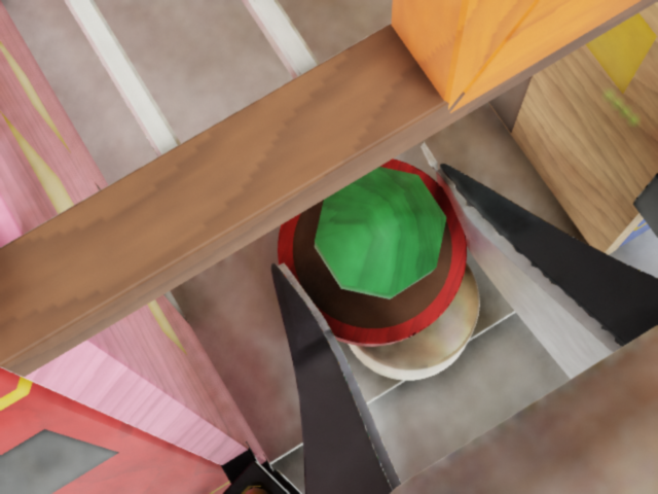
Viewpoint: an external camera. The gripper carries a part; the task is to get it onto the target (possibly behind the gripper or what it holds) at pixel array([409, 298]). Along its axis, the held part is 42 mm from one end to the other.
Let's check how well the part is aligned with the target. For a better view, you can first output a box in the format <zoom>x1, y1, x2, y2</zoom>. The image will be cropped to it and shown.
<zoom>200, 50, 590, 440</zoom>
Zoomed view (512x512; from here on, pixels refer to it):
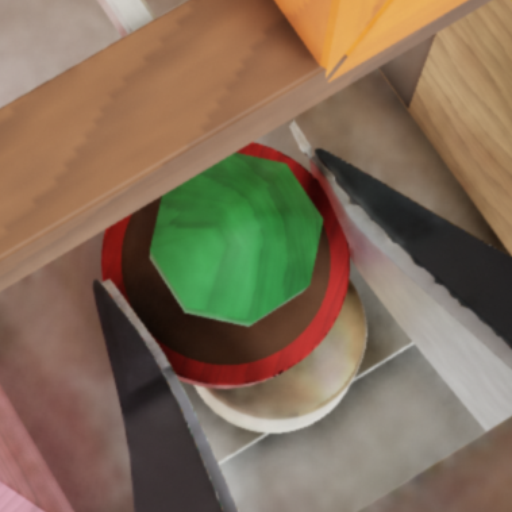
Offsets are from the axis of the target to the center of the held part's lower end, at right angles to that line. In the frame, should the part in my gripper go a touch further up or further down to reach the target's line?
down
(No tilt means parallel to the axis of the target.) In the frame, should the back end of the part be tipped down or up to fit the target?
up
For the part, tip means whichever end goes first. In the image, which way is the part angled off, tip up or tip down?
Tip up
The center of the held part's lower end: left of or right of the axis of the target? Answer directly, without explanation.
left
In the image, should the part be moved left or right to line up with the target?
Right
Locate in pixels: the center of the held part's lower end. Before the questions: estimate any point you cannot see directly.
(222, 269)
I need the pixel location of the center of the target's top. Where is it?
(274, 325)
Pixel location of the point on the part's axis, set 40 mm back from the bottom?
(240, 226)
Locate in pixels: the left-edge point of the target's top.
(183, 326)
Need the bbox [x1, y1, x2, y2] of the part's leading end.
[103, 153, 340, 388]
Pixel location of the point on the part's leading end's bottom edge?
(222, 388)
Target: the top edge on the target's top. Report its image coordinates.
(273, 237)
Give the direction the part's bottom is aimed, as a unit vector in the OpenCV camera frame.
[-0.02, 0.15, 0.99]
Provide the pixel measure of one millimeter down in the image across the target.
6.1
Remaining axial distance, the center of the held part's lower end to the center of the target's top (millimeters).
Unclear from nearly end-on: roughly 0 to 21 mm. A side view would help.
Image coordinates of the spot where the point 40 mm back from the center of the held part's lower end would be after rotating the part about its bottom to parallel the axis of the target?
(223, 191)
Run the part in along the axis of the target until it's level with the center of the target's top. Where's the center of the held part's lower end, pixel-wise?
(222, 277)
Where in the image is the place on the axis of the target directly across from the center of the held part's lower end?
(276, 319)
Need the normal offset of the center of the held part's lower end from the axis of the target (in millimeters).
11.8 mm
